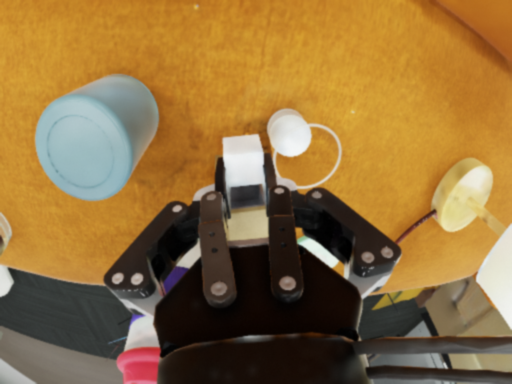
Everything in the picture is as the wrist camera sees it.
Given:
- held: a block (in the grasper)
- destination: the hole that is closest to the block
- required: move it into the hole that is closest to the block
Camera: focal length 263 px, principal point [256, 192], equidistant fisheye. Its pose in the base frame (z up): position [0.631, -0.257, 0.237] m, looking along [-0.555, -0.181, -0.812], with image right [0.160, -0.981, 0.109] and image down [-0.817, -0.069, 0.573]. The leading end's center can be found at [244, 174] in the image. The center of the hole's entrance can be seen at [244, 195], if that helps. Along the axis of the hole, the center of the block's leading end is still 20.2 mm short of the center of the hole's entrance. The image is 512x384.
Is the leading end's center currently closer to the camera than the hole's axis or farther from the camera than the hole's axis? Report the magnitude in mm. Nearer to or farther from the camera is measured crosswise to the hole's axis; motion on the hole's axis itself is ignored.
closer, 3.7 mm

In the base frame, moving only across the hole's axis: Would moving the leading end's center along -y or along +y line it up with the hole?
+y

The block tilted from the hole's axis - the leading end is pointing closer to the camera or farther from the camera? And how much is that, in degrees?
farther, 4.5°

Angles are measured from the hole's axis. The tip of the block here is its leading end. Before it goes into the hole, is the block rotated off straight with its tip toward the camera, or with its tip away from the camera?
It's rotated with its tip away from the camera.

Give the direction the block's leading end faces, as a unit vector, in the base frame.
[-0.97, -0.21, -0.08]

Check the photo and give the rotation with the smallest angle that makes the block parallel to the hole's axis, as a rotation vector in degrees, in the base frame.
[-1, 4, 0]

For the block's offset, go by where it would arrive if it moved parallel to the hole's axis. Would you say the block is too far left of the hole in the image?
No

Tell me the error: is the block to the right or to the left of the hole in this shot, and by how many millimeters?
To the right, 1.6 millimeters

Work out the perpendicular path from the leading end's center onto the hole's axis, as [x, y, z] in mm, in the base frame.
[-0.3, 1.5, -3.7]

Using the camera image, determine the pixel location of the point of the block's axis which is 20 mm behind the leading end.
[242, 150]

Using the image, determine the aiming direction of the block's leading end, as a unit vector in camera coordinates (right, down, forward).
[0.04, 0.77, 0.64]

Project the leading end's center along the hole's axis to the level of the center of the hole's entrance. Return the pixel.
[246, 198]

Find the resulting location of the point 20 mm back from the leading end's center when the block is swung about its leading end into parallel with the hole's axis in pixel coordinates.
[242, 148]

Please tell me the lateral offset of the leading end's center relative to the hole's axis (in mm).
4.0 mm
